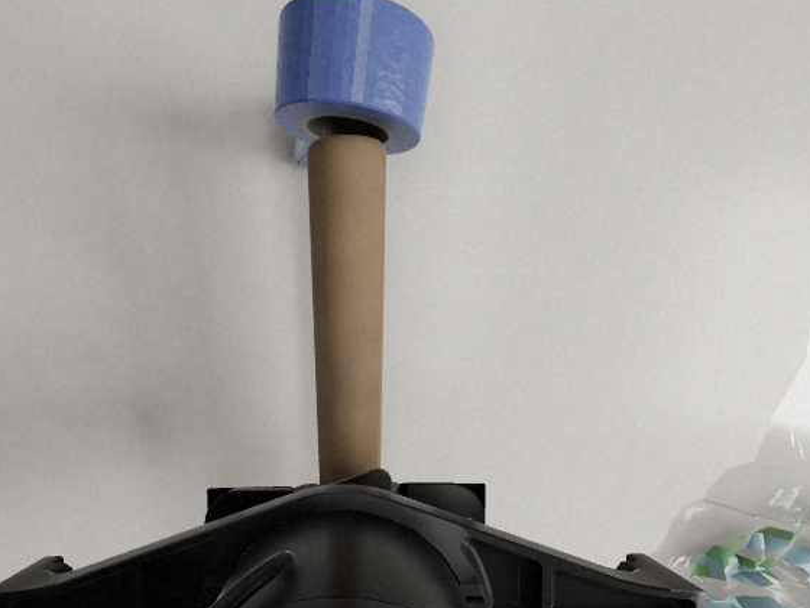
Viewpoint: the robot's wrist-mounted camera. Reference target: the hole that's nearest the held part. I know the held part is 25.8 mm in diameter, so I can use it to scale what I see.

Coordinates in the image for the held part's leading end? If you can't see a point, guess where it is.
(346, 144)
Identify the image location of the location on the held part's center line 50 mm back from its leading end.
(348, 303)
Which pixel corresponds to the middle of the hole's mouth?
(348, 132)
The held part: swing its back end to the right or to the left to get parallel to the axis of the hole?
left
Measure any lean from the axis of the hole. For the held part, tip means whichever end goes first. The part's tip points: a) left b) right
a
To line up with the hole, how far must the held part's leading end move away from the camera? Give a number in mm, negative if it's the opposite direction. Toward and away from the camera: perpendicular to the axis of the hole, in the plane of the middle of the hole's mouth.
3.2
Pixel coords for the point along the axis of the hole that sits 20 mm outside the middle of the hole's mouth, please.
(341, 199)
